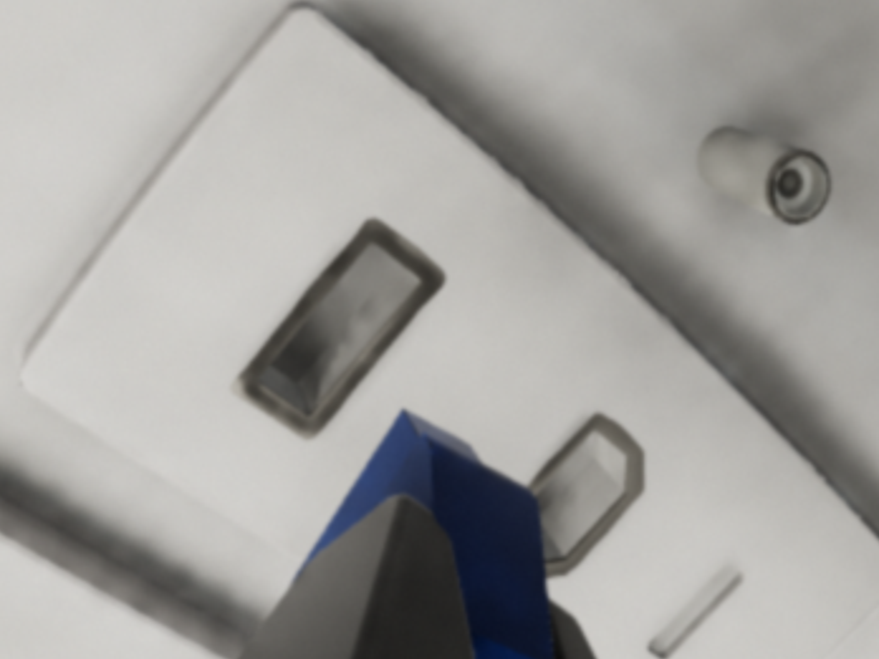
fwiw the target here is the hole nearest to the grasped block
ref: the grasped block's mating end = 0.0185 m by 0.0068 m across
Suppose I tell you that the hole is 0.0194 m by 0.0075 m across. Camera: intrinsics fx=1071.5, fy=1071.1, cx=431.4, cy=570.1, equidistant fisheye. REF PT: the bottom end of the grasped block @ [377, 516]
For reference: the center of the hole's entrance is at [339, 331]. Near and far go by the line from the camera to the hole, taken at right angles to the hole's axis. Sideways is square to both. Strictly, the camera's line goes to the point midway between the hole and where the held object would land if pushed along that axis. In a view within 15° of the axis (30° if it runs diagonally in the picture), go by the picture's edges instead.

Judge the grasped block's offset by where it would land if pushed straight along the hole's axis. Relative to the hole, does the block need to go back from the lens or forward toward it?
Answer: Forward toward the lens, 5 mm.
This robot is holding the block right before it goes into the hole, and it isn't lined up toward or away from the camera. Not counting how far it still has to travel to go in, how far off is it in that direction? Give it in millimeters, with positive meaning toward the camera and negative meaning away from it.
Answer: -5 mm
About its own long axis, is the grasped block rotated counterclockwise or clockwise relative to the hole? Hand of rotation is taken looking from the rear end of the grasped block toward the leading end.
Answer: counterclockwise
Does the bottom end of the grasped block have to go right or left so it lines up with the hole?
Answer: right
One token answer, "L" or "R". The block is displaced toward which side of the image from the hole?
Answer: L
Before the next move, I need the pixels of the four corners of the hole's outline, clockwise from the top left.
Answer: [371, 240], [424, 282], [309, 418], [255, 381]
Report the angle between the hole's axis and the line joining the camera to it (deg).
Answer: 20.4
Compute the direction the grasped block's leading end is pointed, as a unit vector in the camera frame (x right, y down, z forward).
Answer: [-0.24, -0.50, 0.84]
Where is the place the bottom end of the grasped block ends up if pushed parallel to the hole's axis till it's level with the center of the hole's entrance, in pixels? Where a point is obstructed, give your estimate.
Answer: [324, 389]
